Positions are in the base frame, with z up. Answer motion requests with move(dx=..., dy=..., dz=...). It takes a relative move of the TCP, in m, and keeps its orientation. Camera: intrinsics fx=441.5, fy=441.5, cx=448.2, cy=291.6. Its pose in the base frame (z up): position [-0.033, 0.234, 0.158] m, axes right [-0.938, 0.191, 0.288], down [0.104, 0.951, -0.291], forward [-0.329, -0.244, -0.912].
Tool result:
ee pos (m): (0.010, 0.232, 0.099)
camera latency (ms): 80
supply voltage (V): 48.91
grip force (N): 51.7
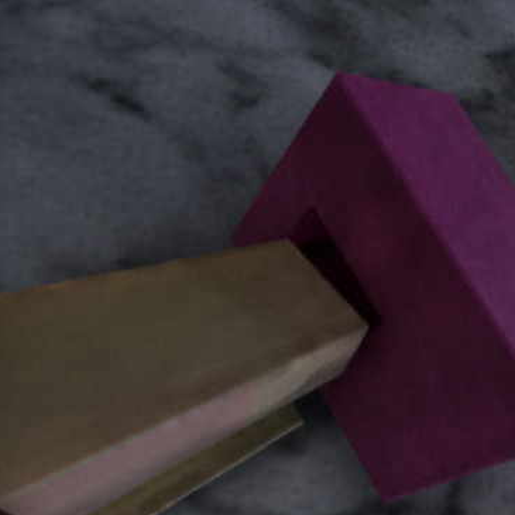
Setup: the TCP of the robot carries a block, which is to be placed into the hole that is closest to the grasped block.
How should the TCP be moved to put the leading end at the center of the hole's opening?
move(dx=-0.002, dy=-0.004, dz=0.001)
